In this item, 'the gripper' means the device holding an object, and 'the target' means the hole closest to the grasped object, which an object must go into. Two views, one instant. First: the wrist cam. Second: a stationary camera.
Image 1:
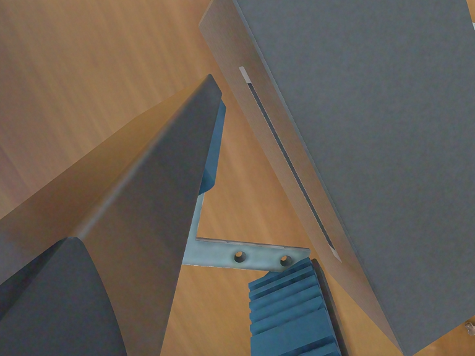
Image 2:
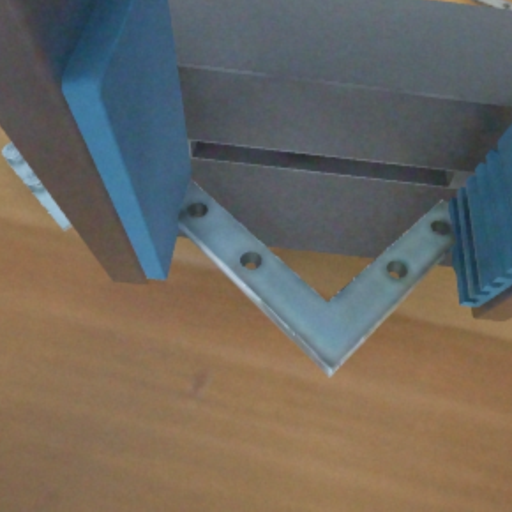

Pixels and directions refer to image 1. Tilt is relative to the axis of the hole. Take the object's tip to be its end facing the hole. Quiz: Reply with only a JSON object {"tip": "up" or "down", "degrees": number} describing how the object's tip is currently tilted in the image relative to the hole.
{"tip": "up", "degrees": 4}
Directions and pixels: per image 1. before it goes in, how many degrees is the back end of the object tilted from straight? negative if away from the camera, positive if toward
-2°
